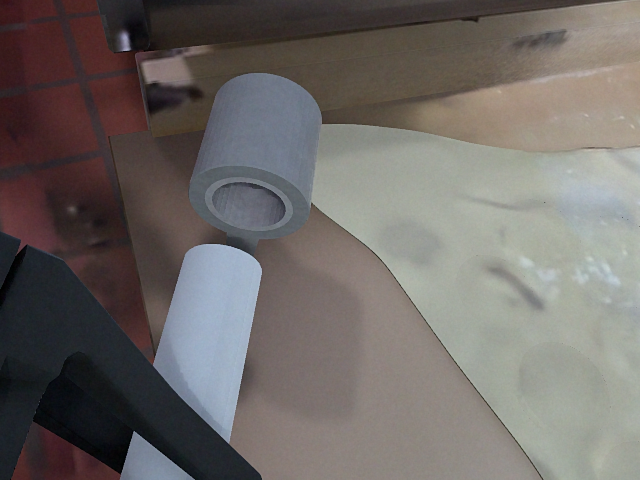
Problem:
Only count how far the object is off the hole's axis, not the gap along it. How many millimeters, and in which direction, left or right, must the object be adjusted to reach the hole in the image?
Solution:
4.0 mm, right
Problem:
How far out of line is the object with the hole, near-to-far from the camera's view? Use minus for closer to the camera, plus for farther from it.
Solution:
-14.8 mm
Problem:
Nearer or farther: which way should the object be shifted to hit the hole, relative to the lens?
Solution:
Farther
